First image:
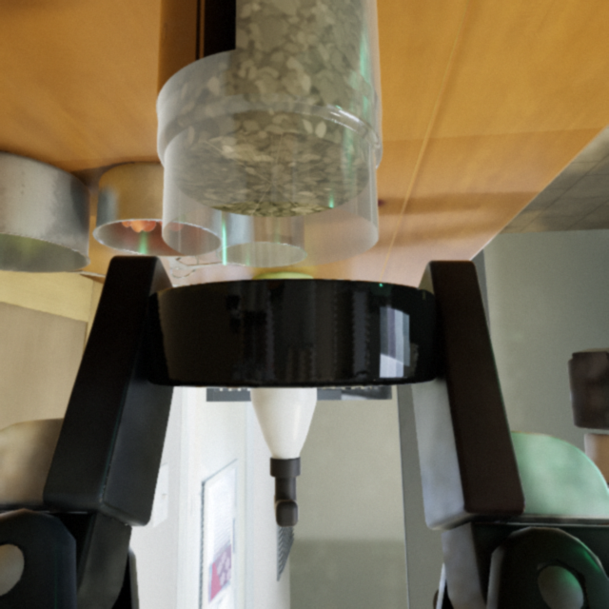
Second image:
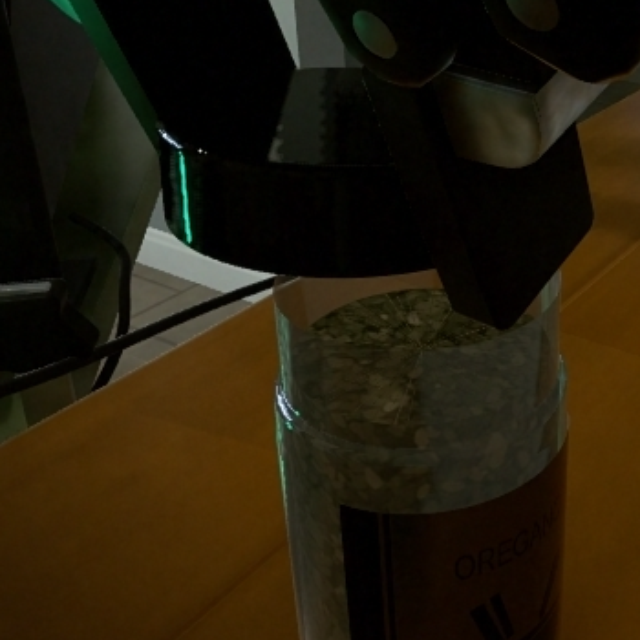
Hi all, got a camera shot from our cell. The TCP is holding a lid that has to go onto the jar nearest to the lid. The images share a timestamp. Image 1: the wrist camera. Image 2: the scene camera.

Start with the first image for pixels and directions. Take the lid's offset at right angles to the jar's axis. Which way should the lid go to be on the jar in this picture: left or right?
left

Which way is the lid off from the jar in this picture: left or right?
right

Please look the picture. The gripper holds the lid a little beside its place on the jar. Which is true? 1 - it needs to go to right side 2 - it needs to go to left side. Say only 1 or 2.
2

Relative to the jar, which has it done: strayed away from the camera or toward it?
toward

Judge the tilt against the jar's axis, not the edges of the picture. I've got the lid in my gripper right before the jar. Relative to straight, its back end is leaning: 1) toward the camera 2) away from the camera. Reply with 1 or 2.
2

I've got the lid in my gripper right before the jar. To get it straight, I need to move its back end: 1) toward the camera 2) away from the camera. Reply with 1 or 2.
1

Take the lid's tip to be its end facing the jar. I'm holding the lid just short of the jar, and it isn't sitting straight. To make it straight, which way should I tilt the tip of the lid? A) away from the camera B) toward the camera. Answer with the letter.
A
